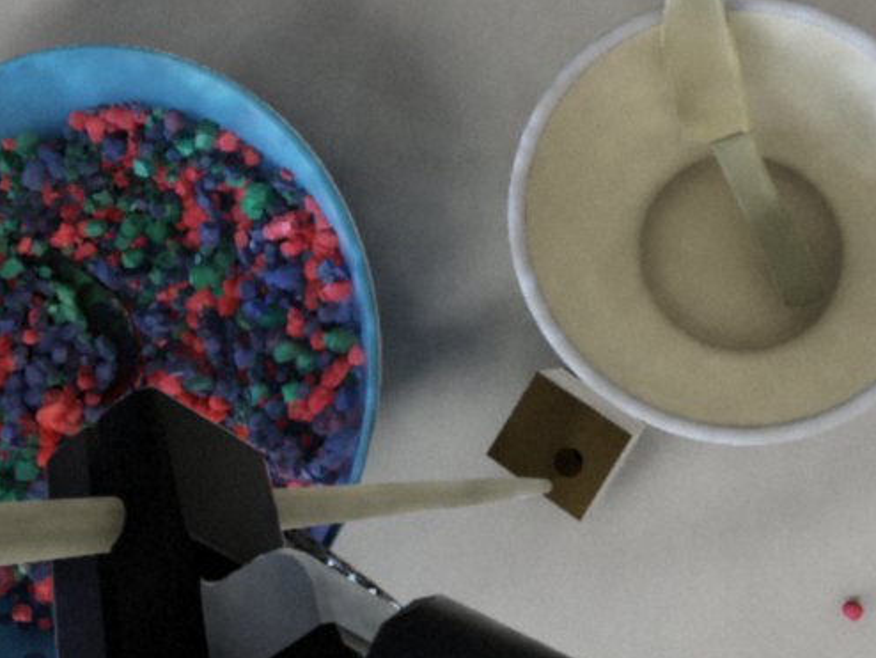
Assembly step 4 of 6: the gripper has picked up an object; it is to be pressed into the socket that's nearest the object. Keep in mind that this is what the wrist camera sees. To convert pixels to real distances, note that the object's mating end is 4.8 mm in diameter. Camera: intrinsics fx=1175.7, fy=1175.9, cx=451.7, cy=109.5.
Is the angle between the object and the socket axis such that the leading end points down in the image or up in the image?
Down
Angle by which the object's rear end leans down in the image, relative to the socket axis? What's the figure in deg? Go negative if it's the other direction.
-5
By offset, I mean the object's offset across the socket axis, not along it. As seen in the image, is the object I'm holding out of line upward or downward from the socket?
downward
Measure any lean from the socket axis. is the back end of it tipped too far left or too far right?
left
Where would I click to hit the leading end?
(546, 485)
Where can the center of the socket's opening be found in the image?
(568, 462)
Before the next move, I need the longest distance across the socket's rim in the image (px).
31 px
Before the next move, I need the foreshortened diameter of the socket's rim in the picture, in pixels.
29 px
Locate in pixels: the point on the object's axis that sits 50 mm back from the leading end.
(493, 490)
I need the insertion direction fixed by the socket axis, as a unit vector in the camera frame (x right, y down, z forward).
[0.24, 0.19, 0.95]
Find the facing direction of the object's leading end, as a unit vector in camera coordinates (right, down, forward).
[0.30, 0.27, 0.92]
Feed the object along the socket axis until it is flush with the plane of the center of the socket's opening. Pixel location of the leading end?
(548, 484)
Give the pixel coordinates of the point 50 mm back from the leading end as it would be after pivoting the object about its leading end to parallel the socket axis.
(507, 512)
